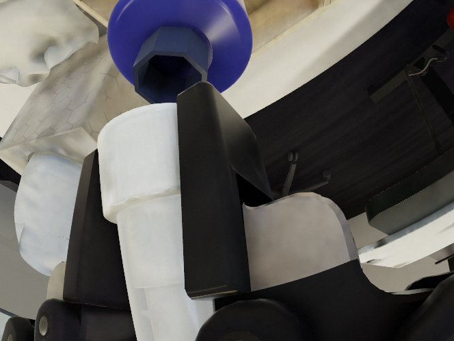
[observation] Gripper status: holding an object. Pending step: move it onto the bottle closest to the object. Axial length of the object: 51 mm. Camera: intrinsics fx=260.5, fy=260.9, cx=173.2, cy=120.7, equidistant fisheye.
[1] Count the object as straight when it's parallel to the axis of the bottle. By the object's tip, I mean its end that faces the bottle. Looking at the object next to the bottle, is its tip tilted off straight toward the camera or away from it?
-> Its tip is tilted off toward the camera.
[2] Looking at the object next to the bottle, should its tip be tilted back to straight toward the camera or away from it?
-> Its tip should be tilted back away from the camera.
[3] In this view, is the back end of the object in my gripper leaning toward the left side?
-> No
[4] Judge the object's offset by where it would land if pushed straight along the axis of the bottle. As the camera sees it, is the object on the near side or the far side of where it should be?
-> the far side
